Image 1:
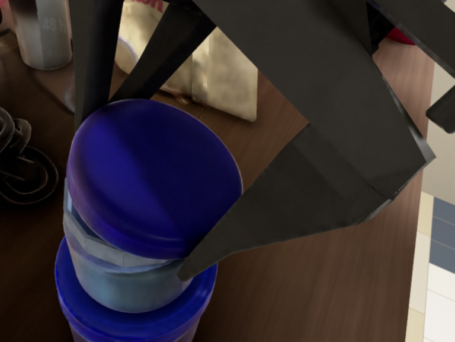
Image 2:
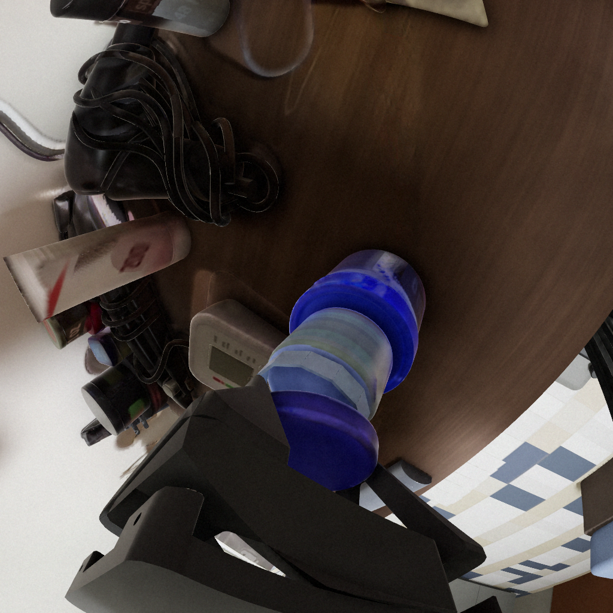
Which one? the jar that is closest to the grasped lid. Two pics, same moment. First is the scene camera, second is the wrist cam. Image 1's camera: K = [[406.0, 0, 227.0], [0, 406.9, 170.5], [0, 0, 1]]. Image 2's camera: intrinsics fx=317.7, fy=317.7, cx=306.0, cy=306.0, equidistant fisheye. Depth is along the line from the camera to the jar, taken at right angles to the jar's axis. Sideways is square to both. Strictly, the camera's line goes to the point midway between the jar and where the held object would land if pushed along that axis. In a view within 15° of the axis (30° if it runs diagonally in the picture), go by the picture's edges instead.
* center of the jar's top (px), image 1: (138, 188)
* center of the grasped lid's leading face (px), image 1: (154, 185)
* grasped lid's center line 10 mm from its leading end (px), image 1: (163, 168)
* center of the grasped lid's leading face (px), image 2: (309, 435)
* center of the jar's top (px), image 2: (304, 411)
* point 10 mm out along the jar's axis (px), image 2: (293, 427)
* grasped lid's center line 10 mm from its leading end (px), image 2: (304, 454)
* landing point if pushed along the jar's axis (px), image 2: (317, 422)
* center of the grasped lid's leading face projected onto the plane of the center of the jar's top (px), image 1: (153, 200)
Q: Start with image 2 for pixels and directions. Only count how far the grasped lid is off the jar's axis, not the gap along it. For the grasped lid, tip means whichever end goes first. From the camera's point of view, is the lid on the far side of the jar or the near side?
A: The far side
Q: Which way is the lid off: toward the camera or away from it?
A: Away from the camera, 1.3 mm.
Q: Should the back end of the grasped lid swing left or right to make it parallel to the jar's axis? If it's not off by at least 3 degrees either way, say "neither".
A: left
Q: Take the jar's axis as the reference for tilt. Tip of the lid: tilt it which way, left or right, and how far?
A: 14.0° to the right
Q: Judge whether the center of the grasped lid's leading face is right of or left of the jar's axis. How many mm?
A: right, 7.4 mm
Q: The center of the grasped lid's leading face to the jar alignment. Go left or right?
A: left
